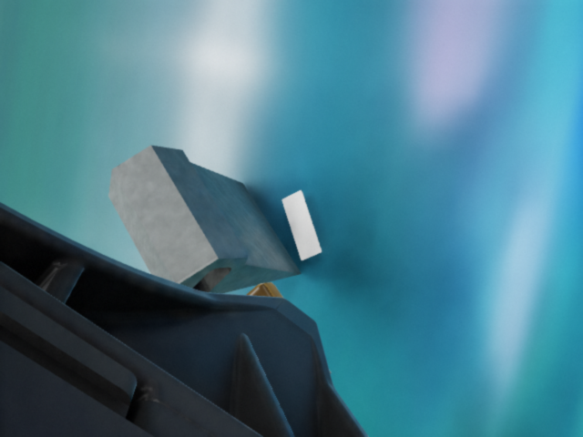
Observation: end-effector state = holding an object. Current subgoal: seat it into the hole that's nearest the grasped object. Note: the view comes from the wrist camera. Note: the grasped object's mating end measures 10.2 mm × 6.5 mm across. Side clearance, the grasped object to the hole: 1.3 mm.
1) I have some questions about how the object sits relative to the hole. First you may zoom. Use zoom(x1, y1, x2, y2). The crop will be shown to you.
zoom(160, 180, 320, 340)
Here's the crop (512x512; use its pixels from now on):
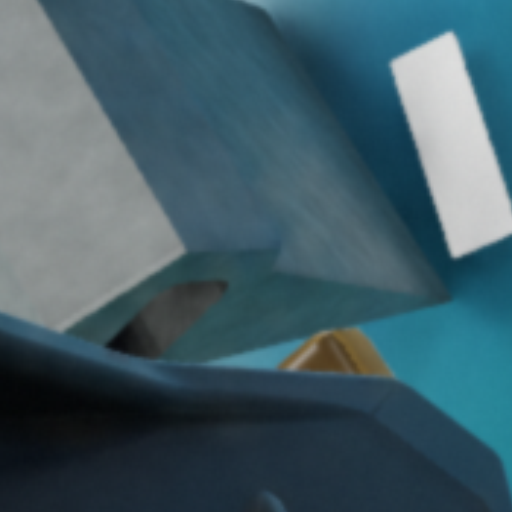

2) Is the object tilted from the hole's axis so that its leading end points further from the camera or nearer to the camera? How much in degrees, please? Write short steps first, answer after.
If it were straight, the object would be seen about 72° from end-on
It's seen about 76° from end-on
Its tail end leans 76 - 72 = 4° further from the camera, so its leading end points nearer to the camera
Answer: nearer, 4°

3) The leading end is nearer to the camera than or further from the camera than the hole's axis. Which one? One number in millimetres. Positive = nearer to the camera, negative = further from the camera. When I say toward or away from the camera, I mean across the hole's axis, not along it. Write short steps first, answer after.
Leading end at x=299, y=357, hole at x=157, y=327
Gap along the axis ≈ 9.3 mm
Pushed straight in, it lands at x=242, y=263
Its miss has a component of 11.6 px nearer to the camera
Scale that way ≈ 4.35 px/mm
Offset = 11.6 / 4.35 = 2.7 mm
Answer: 2.7

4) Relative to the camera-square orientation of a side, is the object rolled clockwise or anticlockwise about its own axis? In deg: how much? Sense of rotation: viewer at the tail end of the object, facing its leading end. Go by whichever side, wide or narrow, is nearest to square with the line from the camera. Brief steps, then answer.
Across its leading end, its midline runs from x=256, y=394 to x=343, y=319
Square to the camera, that would run from x=246, y=392 to x=352, y=321
So it's rolled about 26° anticlockwise
Answer: anticlockwise, 26°

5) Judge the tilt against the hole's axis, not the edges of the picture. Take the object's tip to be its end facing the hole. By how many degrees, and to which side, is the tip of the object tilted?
2° to the left

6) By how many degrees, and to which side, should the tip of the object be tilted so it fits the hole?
2° to the right
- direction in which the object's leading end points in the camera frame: [-0.55, -0.78, 0.30]
